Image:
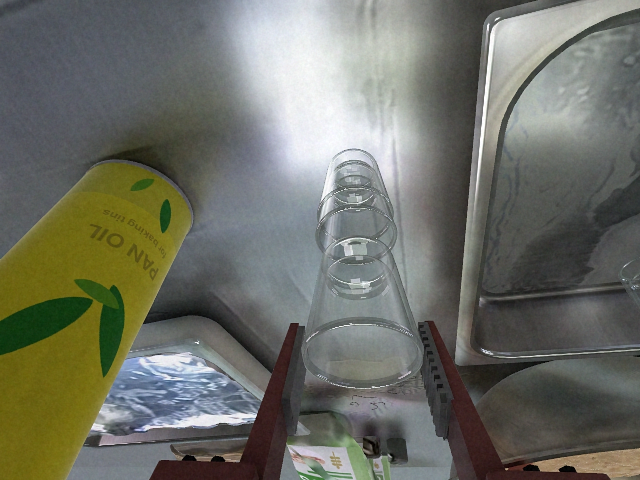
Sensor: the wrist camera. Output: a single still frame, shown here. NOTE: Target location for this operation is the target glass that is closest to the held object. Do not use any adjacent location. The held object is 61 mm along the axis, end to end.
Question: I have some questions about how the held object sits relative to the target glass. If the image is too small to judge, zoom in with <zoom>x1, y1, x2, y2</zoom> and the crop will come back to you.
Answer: <zoom>160, 100, 460, 400</zoom>
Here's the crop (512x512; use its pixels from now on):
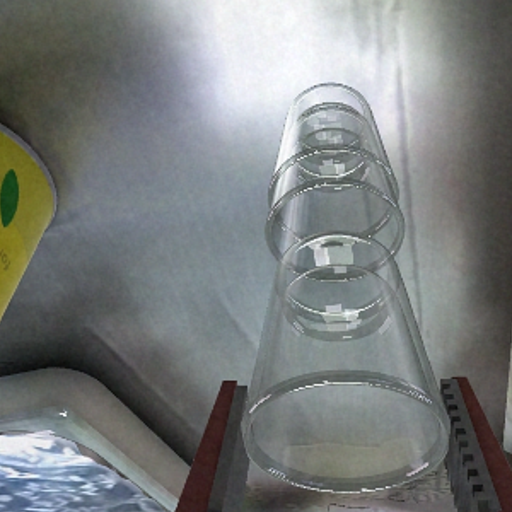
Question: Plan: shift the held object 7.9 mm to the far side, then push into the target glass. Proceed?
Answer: Not yet. Swing the held object's tail end 5 deg to the far side, pivoting on its leading end. Then make that move, and guide it straight in.
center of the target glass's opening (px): (334, 237)
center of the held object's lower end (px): (336, 275)
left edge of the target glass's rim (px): (270, 240)
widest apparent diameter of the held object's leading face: 122 px
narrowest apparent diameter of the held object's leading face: 89 px
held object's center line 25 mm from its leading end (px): (339, 334)
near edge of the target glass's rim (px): (331, 186)
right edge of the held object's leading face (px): (397, 273)
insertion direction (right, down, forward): [0.05, -0.69, 0.72]
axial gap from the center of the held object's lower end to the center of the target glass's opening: 26.5 mm
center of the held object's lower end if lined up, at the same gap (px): (336, 291)
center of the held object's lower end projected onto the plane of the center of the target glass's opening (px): (333, 221)
